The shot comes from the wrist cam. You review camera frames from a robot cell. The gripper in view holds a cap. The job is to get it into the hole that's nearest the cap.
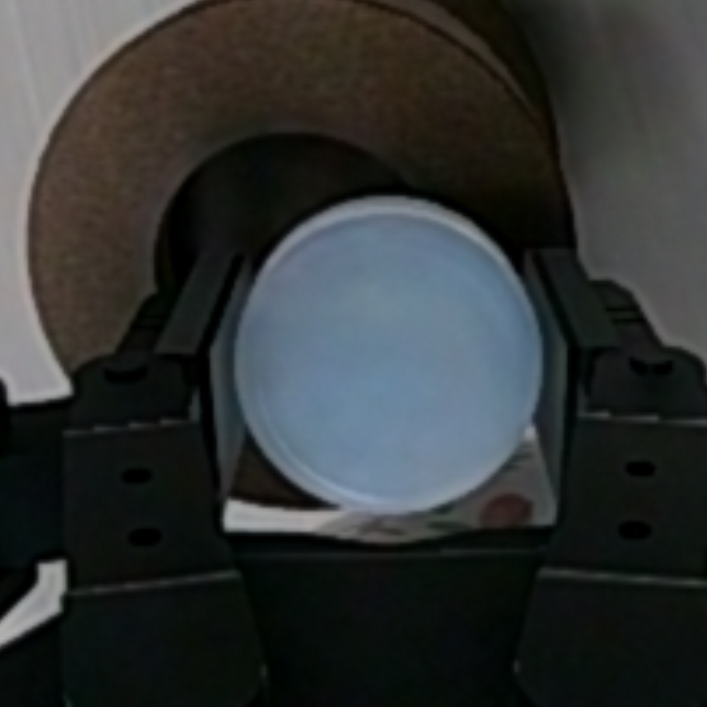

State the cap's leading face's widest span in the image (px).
285

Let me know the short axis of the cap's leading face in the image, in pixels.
276

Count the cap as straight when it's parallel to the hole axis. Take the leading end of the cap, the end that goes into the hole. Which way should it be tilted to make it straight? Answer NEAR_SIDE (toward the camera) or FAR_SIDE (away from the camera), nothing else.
NEAR_SIDE

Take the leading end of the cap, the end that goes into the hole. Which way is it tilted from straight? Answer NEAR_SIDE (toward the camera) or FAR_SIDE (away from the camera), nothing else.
FAR_SIDE

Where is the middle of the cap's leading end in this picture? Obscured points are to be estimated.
(387, 338)

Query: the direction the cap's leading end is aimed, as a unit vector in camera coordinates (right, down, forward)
[0.00, -0.03, 1.00]

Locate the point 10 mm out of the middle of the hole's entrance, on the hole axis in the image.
(289, 297)

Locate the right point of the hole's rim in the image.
(439, 293)

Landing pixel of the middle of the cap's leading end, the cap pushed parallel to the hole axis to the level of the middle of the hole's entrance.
(388, 315)

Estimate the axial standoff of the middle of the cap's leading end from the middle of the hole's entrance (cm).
0.89

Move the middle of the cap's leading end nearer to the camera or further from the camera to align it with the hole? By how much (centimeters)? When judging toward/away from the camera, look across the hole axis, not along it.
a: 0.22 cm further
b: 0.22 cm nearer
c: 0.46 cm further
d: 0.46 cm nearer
d

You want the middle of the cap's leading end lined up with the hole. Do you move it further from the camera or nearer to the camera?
Nearer

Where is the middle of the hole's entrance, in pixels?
(295, 273)

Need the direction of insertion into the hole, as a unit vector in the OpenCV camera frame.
[0.02, -0.23, 0.97]

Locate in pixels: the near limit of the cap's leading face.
(408, 197)

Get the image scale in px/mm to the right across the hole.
6.7

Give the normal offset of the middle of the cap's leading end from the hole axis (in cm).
1.54
